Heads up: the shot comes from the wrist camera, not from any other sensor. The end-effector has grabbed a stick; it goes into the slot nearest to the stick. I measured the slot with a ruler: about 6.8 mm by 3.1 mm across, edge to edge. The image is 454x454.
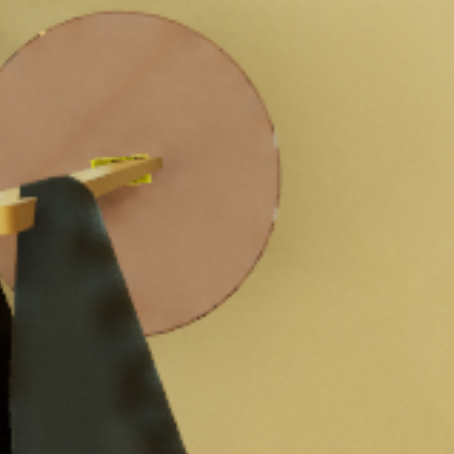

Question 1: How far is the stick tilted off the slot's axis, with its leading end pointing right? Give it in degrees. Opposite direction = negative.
+1

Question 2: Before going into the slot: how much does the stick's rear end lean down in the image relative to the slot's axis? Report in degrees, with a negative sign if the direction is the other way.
0

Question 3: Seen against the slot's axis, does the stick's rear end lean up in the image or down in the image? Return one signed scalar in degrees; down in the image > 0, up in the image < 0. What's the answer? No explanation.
0

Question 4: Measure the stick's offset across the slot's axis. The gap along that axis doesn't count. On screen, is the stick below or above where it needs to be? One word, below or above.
above

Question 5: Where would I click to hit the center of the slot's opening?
(120,171)

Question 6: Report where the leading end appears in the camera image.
(143,163)

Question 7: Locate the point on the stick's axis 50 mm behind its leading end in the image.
(110,174)

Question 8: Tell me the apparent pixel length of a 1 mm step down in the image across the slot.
8.1

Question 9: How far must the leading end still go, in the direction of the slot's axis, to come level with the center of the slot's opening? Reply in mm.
Unclear from nearly end-on: probably 0 to 4 mm. A side view would settle it.

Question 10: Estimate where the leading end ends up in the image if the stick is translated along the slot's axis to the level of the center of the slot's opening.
(144,163)

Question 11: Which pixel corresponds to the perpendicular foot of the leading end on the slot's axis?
(119,171)
